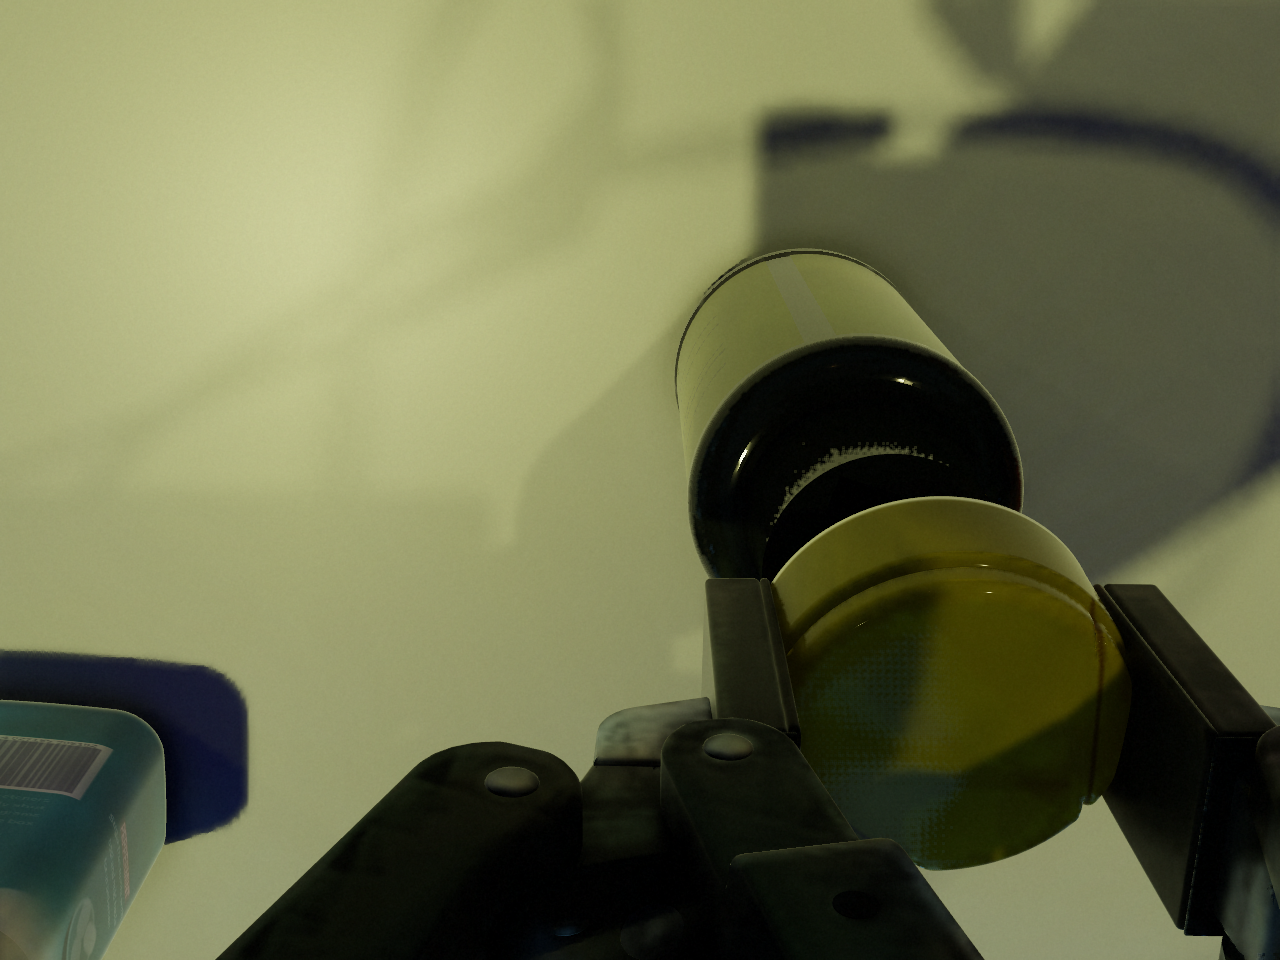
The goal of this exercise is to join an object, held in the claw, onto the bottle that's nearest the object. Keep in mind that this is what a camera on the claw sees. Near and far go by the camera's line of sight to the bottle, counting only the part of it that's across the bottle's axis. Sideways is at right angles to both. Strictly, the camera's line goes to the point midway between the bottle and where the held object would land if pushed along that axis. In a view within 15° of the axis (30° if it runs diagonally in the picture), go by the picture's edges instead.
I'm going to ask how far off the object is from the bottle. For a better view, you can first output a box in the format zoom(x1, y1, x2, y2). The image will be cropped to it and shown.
zoom(590, 340, 1140, 890)
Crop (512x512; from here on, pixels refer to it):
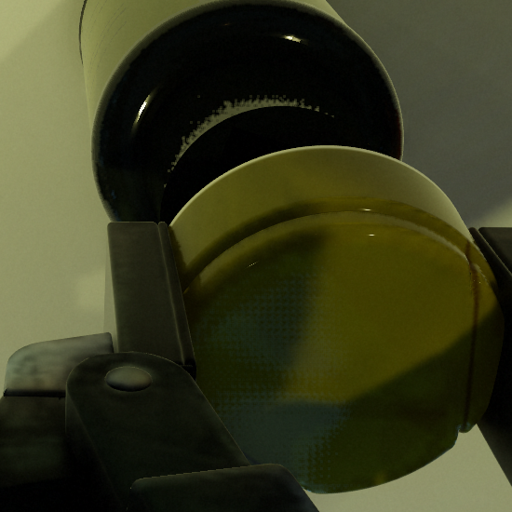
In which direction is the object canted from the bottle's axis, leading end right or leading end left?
Right
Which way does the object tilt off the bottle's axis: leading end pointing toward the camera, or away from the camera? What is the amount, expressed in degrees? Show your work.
If it were straight, the object would be seen about 27° from end-on
It's seen about 38° from end-on
Its back end leans 38 - 27 = 11° away from the camera, so its leading end points toward the camera
=> Toward, 11°
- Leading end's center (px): (309, 283)
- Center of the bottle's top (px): (275, 215)
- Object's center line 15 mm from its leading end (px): (332, 361)
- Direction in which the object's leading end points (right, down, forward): [-0.01, -0.49, 0.87]
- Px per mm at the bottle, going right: 7.2
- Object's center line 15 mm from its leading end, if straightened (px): (334, 339)
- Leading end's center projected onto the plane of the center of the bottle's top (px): (278, 212)
